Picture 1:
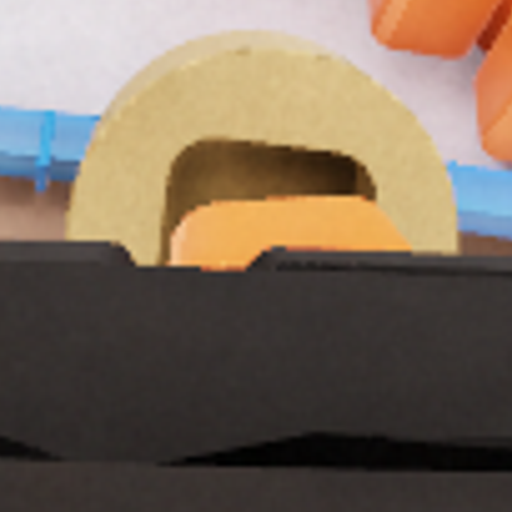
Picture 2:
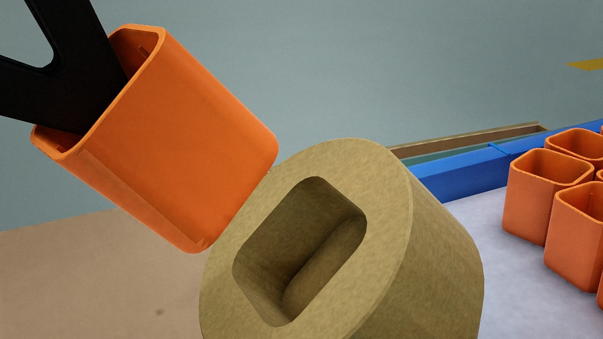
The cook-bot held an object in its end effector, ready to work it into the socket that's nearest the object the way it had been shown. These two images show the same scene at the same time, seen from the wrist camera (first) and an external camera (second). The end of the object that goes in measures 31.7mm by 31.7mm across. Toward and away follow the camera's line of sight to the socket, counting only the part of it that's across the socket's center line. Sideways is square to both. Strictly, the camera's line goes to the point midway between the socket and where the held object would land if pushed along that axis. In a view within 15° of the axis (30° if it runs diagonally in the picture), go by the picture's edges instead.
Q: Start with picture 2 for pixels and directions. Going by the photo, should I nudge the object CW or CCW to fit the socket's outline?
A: Nudge it 11° CW.
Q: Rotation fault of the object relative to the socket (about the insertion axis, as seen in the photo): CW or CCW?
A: CCW
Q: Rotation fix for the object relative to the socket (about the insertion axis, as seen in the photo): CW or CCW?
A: CW
